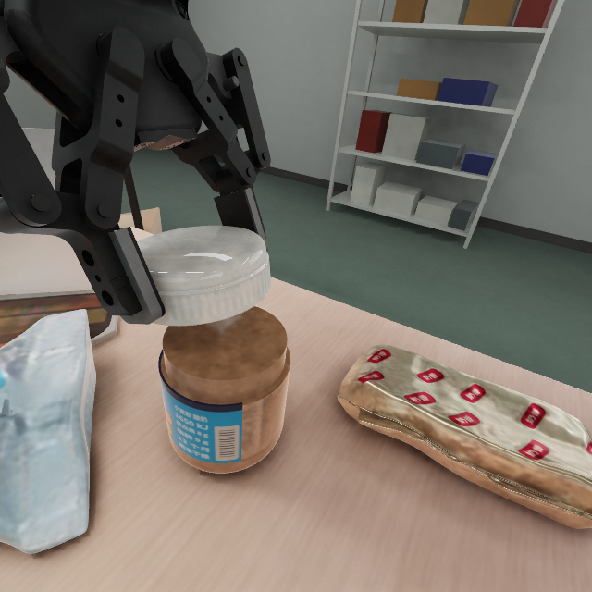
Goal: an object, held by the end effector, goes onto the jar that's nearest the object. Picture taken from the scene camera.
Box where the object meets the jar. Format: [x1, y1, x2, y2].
[40, 170, 340, 470]
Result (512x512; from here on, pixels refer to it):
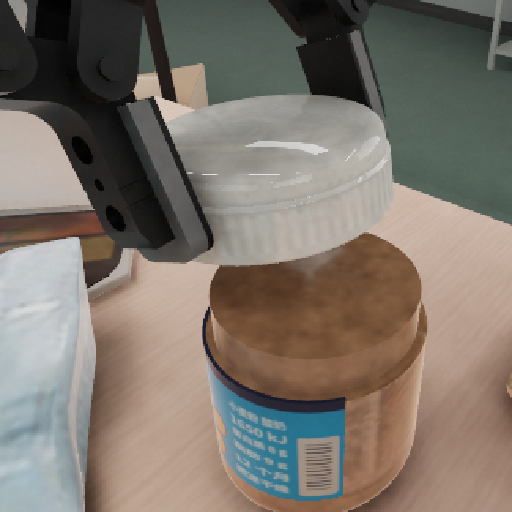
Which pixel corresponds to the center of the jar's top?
[318, 282]
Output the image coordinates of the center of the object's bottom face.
[277, 203]
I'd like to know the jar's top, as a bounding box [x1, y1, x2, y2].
[209, 225, 421, 358]
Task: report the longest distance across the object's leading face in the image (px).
245 px
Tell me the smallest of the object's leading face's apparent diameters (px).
103 px
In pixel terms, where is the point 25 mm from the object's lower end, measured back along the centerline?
[262, 123]
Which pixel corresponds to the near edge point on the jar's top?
[324, 359]
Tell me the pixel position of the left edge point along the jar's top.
[208, 288]
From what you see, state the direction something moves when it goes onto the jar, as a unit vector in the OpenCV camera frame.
[-0.10, 0.84, 0.53]
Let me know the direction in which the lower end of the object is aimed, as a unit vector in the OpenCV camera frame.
[0.04, 0.88, 0.47]
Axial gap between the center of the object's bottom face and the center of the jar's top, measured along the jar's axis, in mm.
18.9 mm
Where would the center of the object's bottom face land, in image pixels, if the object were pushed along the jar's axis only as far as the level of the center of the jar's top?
[279, 254]
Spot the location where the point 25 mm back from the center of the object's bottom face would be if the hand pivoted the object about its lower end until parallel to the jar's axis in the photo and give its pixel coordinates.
[273, 125]
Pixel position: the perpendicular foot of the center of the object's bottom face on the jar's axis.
[318, 230]
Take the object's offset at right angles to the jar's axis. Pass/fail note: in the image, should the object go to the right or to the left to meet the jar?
To the right
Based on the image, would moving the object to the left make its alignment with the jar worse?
Yes
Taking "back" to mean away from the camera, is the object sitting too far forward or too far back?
too far back
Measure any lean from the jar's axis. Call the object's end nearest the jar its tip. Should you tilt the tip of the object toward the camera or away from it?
away
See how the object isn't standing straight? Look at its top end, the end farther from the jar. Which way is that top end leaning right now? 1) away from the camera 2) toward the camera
1
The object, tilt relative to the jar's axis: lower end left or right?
right
